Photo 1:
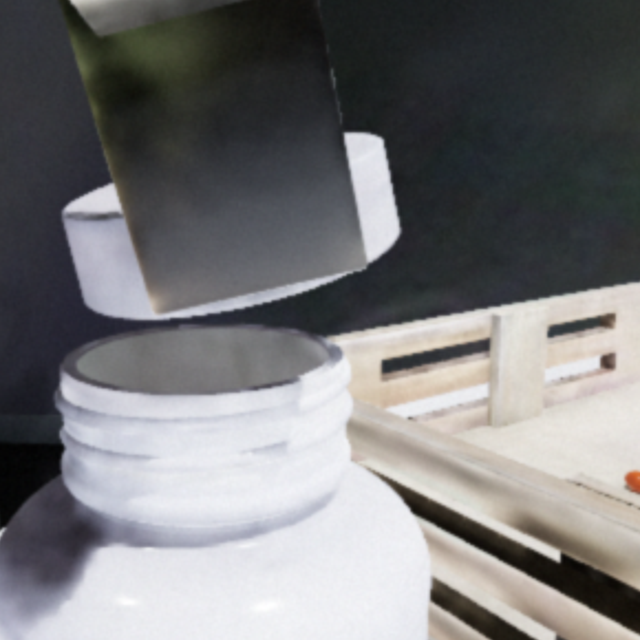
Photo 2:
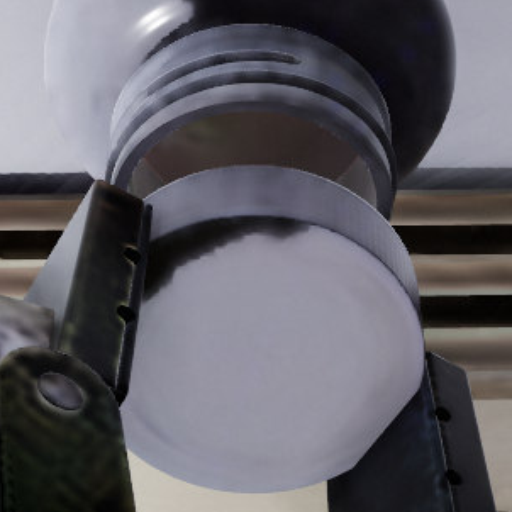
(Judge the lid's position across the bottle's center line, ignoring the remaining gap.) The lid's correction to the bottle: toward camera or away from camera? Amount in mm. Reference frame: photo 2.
Toward camera, 6 mm.
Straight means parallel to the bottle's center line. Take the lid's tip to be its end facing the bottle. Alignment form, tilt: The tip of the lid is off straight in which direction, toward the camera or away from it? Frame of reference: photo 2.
The tip is off straight by 13° away from the camera.
